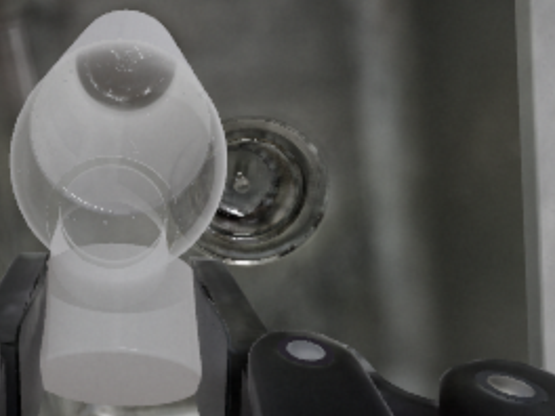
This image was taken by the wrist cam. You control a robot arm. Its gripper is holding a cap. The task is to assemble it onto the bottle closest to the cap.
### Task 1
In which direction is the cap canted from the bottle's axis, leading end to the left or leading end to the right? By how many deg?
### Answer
left, 2.4°
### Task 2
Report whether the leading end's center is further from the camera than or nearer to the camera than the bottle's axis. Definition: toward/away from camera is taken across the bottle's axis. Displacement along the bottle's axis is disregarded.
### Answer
nearer
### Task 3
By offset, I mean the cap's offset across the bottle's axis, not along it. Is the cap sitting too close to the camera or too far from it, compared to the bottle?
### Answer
Too close
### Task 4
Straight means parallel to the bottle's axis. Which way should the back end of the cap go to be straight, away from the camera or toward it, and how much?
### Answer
Toward the camera, 34.2 degrees.
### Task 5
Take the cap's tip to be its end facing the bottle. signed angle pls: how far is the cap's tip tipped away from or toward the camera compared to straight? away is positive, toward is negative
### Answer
-34.2°
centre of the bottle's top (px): (111, 221)
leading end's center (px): (117, 282)
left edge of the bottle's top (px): (45, 216)
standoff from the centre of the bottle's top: 32.6 mm
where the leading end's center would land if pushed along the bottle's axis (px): (120, 211)
